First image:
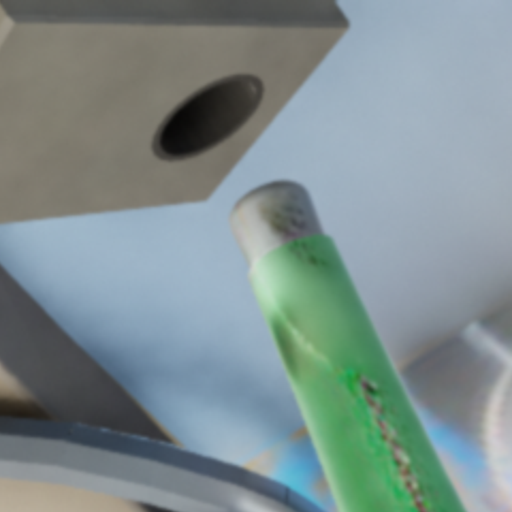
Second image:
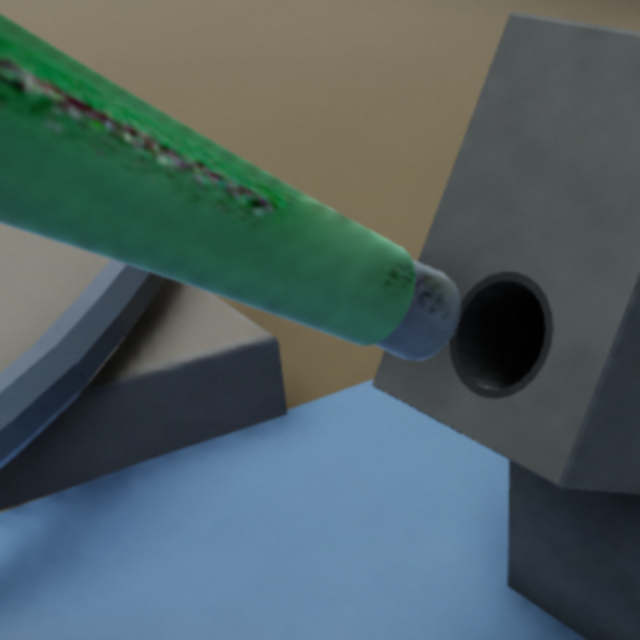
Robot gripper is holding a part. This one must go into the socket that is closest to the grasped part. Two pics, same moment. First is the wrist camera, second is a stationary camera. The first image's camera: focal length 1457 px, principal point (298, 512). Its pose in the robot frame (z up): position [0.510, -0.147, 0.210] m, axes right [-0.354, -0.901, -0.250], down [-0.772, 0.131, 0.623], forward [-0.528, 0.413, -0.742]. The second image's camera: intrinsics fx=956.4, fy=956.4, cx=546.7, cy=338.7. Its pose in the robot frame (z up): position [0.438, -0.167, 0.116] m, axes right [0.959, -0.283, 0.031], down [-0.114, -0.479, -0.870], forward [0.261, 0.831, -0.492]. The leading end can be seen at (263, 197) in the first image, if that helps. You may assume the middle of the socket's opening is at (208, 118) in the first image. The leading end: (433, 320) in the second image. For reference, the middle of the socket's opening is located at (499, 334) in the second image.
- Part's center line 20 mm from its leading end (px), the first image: (333, 354)
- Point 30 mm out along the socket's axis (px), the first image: (346, 333)
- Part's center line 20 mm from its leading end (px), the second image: (277, 250)
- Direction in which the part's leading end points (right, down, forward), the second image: [0.60, 0.29, 0.74]
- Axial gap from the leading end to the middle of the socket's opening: 11.4 mm
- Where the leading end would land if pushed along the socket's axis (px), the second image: (499, 339)
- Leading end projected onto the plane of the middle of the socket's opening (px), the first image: (212, 116)

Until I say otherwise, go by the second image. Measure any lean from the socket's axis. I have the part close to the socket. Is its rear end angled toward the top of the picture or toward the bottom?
Top

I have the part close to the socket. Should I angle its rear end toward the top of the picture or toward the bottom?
Bottom

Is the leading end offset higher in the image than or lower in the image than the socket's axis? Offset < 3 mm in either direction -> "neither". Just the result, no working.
neither

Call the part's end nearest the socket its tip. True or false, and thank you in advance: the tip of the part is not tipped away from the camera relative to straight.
True

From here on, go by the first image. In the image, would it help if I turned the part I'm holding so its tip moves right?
No

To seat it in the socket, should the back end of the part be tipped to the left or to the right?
right

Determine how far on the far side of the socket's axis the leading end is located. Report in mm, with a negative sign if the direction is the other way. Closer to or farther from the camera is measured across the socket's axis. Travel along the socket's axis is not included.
0.2
